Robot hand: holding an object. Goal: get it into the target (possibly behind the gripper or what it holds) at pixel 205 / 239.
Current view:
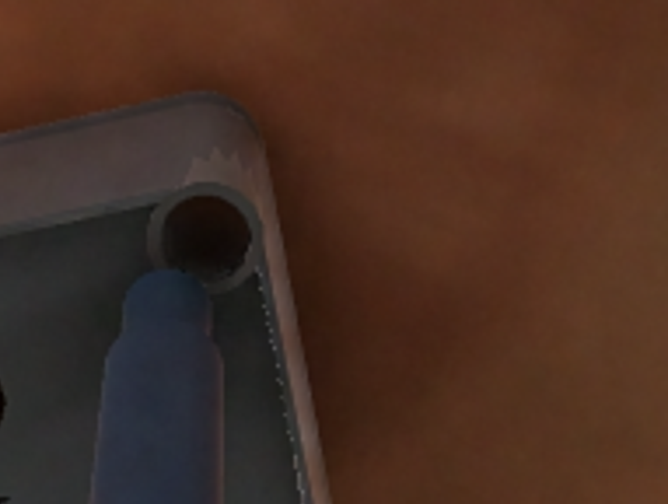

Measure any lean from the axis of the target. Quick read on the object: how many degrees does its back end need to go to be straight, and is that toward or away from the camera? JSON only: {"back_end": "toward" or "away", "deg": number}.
{"back_end": "toward", "deg": 10}

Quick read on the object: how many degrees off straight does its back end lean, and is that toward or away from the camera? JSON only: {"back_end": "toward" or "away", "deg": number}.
{"back_end": "away", "deg": 10}

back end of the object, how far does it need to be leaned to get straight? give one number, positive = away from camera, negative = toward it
-10°

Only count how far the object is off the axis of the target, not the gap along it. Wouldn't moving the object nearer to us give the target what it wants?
Yes

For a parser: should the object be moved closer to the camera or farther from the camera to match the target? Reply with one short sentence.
It should be moved closer to the camera.

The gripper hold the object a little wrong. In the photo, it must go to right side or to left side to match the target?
Right side

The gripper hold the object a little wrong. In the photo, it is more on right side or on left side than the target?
Left side

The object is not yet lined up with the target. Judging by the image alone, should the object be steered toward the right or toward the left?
Toward the right
